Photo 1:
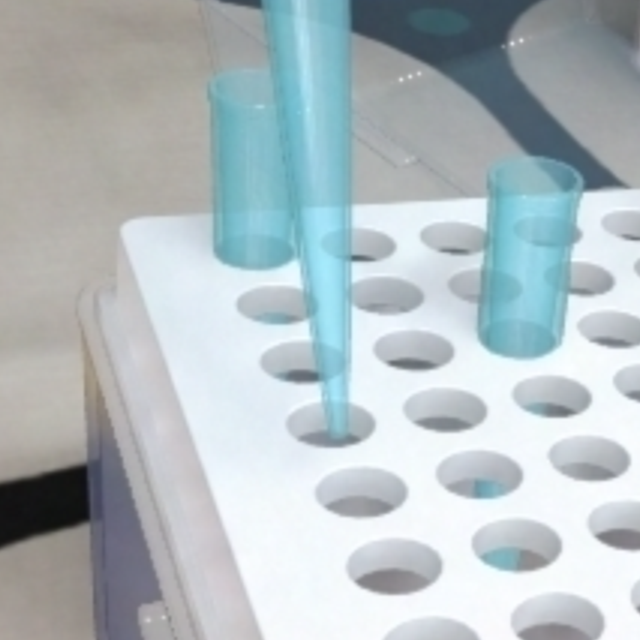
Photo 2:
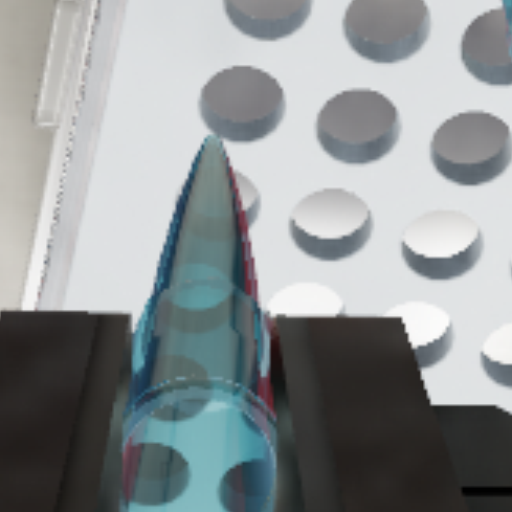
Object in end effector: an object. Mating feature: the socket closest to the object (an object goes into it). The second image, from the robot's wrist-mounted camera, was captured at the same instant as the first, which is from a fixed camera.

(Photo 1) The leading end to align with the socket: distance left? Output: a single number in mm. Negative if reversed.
-2
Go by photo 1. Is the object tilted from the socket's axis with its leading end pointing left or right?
Right
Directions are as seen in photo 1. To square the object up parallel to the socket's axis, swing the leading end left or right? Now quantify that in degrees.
7 deg left
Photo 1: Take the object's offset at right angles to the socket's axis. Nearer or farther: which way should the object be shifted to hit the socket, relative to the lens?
Farther
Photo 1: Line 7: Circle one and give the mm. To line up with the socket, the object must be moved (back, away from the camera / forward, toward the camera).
Back, away from the camera, 1 mm
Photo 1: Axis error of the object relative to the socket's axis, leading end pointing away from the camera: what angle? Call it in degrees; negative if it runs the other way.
-15
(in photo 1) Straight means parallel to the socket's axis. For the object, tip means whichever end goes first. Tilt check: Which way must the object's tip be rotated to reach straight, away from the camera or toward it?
The tip must be rotated 15° away from the camera.
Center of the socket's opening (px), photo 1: [361, 489]
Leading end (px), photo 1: [338, 434]
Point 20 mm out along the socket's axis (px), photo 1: [376, 300]
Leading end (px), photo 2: [213, 141]
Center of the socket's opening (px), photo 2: [242, 104]
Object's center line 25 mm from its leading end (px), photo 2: [209, 221]
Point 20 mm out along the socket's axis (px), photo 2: [240, 225]
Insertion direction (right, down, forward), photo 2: [-0.06, -0.46, 0.89]
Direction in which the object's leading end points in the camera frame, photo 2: [-0.08, -0.19, 0.98]
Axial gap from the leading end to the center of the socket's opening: 7 mm
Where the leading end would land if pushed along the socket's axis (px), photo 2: [214, 103]
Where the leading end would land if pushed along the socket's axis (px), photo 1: [334, 496]
